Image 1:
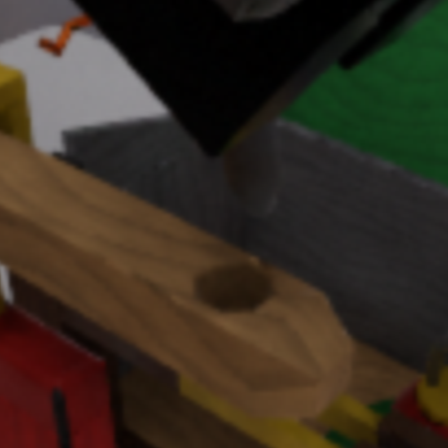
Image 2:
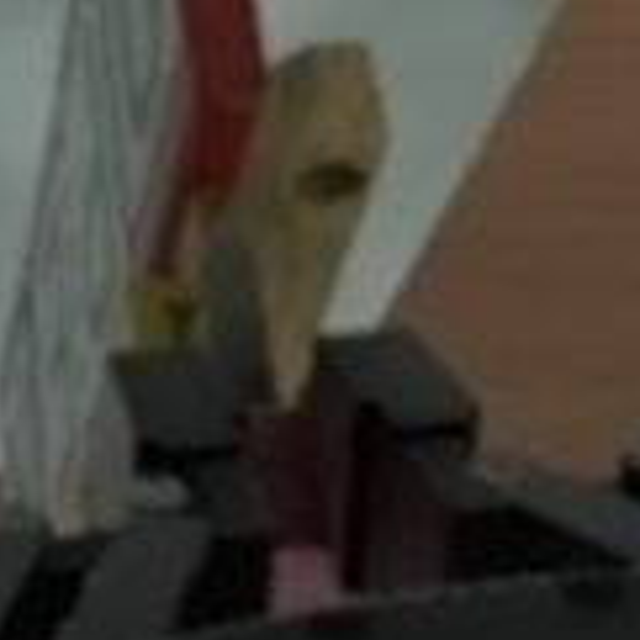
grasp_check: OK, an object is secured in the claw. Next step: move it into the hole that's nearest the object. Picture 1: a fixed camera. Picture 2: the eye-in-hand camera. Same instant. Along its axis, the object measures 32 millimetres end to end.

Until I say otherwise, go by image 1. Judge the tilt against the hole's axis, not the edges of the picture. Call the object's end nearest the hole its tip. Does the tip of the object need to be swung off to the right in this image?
No.
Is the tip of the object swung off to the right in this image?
Yes.
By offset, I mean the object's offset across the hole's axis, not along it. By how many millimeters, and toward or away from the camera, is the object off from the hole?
9 mm away from the camera.
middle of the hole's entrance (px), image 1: [233, 286]
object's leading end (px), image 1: [260, 212]
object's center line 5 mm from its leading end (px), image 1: [253, 165]
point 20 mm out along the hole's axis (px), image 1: [232, 75]
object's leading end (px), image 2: [221, 225]
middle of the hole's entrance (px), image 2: [326, 183]
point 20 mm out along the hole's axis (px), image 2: [361, 387]
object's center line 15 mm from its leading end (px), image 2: [245, 388]
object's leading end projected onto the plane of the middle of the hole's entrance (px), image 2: [219, 212]
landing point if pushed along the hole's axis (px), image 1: [260, 224]
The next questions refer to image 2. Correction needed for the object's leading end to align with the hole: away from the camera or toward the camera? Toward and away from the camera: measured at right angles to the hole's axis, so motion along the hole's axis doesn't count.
toward
